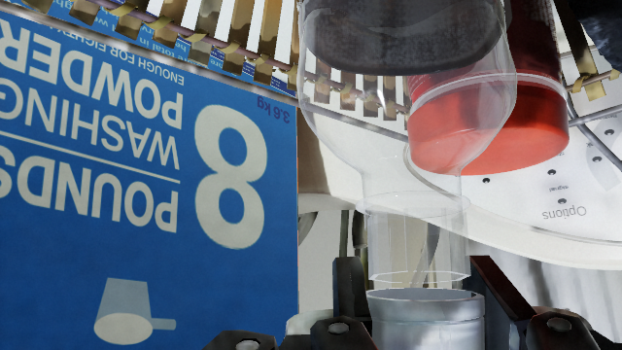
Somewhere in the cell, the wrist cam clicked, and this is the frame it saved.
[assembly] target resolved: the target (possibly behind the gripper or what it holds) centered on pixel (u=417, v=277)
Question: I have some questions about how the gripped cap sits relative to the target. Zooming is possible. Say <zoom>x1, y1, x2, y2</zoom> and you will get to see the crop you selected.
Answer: <zoom>280, 150, 480, 350</zoom>
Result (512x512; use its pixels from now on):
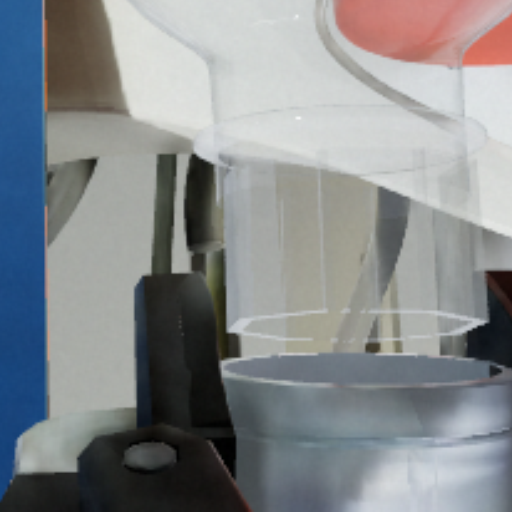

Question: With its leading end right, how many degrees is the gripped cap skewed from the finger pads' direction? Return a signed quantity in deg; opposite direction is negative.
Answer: 1

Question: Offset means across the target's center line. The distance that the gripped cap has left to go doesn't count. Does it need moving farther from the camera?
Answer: Yes.

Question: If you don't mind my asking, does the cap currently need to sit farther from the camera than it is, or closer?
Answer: farther

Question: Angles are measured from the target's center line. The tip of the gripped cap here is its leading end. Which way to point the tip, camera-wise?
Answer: Away from the camera.

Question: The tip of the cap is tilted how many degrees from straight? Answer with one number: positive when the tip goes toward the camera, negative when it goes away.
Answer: +12°
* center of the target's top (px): (352, 326)
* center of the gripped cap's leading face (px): (360, 367)
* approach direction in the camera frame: [0.00, -0.96, 0.29]
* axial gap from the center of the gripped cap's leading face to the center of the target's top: 4 mm
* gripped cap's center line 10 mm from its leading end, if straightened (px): (365, 472)
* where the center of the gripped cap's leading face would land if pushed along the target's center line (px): (357, 322)
